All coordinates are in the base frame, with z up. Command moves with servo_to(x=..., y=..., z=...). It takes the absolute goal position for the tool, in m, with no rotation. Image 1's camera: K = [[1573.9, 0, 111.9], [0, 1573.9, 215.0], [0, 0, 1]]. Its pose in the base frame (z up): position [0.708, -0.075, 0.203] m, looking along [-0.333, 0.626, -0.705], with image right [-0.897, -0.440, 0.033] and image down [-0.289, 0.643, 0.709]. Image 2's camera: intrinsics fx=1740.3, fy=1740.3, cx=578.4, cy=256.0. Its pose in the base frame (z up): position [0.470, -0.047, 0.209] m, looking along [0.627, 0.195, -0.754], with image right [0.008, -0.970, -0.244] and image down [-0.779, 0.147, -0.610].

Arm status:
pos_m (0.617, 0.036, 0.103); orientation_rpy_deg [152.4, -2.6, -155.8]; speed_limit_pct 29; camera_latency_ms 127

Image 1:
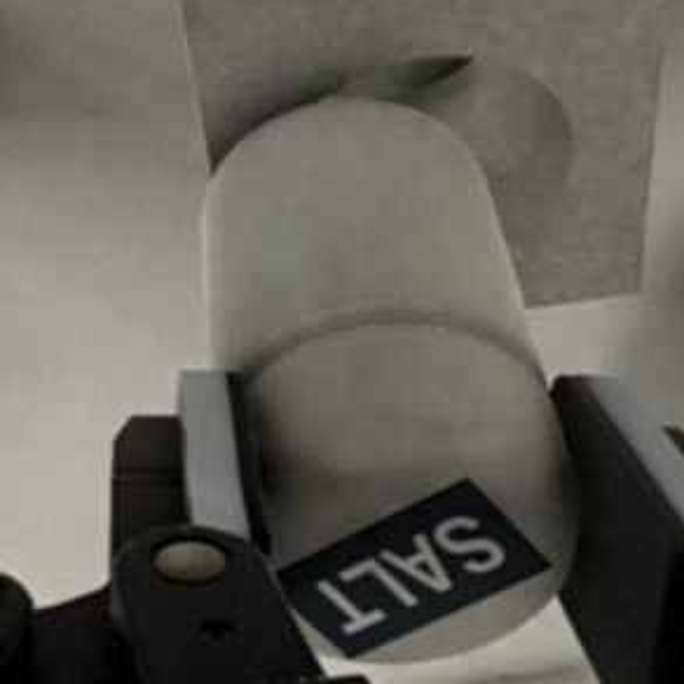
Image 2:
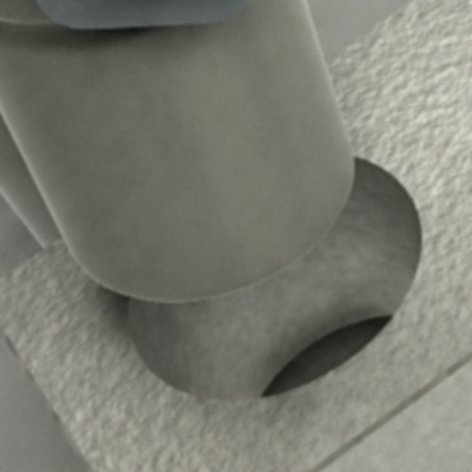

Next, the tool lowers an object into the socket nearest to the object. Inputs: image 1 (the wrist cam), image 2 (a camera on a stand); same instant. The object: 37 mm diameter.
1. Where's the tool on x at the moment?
0.617
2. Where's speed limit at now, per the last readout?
29%
